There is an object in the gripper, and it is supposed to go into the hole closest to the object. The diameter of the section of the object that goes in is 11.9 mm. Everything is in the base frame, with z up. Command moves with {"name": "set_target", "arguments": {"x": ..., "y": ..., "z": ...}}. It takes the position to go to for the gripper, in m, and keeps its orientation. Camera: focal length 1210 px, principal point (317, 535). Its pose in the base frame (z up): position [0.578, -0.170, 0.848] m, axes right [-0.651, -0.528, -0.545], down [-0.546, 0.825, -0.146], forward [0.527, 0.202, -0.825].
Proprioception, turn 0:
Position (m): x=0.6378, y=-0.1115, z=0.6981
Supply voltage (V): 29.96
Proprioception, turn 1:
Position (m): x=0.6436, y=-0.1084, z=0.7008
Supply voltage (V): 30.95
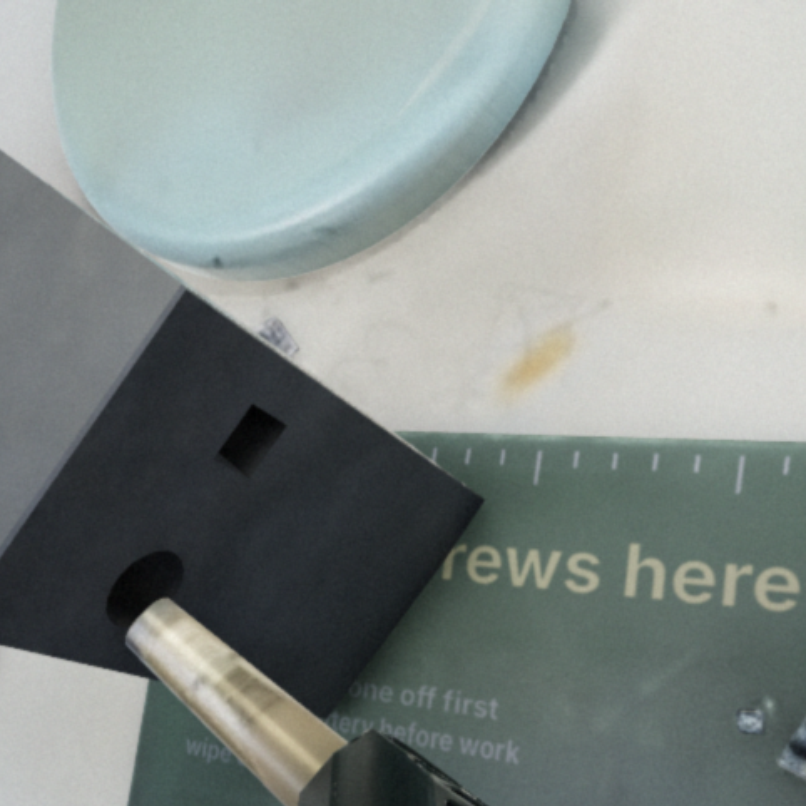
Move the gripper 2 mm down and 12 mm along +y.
{"name": "set_target", "arguments": {"x": 0.6436, "y": -0.0964, "z": 0.6988}}
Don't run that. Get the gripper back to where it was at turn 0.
{"name": "set_target", "arguments": {"x": 0.6378, "y": -0.1115, "z": 0.6981}}
